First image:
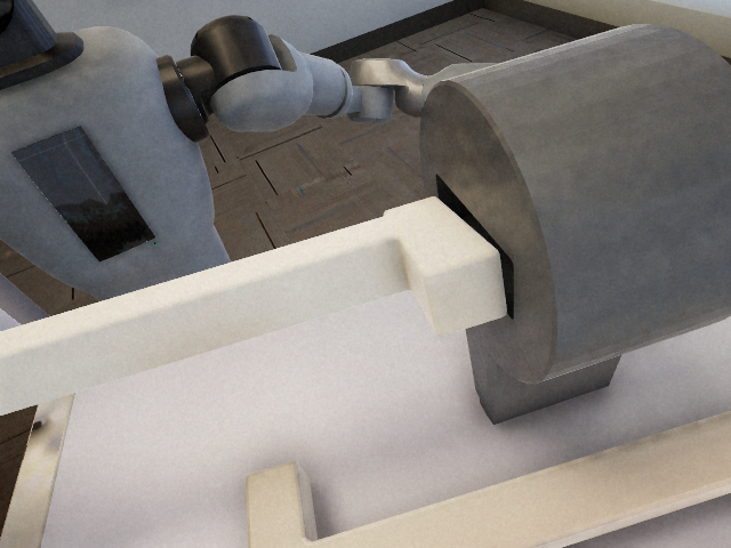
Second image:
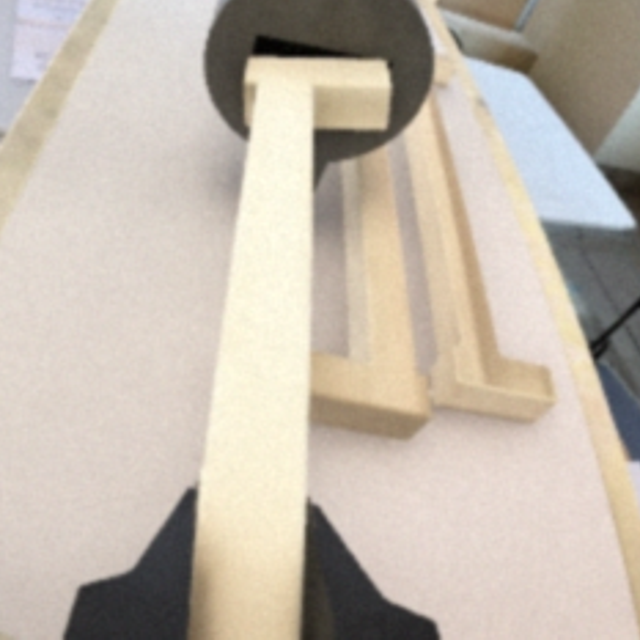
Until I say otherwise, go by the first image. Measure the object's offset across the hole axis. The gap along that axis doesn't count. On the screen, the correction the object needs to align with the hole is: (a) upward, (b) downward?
(a) upward

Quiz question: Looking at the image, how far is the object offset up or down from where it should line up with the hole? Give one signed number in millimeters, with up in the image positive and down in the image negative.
-1.8 mm

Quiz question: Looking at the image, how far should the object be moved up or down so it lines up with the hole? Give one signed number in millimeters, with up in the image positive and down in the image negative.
+1.8 mm

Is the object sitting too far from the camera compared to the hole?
Yes
